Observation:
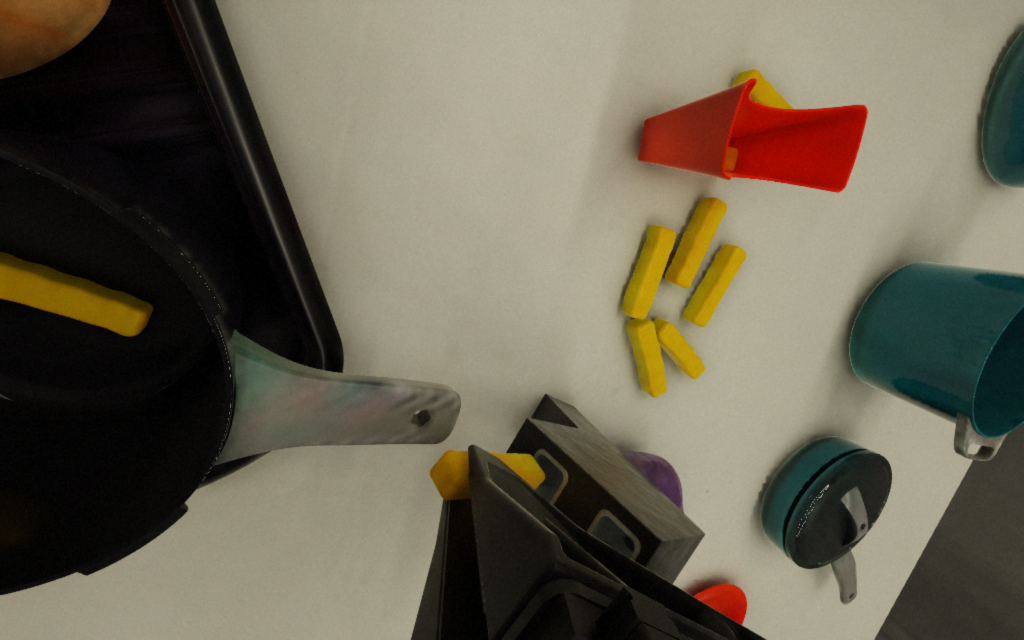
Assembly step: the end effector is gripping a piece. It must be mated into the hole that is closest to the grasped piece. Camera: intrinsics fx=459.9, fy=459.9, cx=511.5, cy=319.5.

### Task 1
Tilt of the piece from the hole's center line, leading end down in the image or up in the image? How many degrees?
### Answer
up, 2 degrees
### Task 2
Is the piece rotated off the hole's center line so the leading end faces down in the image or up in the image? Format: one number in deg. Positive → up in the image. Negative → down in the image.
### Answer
2
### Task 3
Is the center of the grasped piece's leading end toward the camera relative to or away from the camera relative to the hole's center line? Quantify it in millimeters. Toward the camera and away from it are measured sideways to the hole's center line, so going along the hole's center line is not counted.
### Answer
away, 4 mm
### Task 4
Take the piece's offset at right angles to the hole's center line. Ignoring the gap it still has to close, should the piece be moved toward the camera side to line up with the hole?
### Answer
Yes
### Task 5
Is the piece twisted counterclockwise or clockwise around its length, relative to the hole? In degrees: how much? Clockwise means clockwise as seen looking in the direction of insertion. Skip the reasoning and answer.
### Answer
clockwise, 11 degrees
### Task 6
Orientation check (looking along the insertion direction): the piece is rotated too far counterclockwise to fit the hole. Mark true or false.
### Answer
False
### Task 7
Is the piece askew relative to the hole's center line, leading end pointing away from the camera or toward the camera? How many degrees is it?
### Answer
away, 4 degrees
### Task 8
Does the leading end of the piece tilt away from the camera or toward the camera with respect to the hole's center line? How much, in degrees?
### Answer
away, 4 degrees
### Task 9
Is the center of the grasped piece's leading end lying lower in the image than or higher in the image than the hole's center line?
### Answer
higher
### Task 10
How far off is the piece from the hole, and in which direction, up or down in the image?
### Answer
2 mm up
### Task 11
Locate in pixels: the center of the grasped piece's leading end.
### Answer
(532, 474)
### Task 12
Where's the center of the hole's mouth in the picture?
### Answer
(543, 479)
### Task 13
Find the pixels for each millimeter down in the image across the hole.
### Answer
2.6
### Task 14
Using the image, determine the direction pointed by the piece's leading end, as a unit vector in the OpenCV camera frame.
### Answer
[0.57, 0.25, 0.78]
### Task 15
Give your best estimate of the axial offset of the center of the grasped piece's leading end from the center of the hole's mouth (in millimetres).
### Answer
2 mm
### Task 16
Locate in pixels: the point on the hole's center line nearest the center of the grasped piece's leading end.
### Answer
(540, 479)
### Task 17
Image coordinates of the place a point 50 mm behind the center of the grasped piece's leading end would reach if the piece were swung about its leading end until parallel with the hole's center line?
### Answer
(442, 468)
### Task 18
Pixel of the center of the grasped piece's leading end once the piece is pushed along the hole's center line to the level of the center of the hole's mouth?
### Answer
(535, 474)
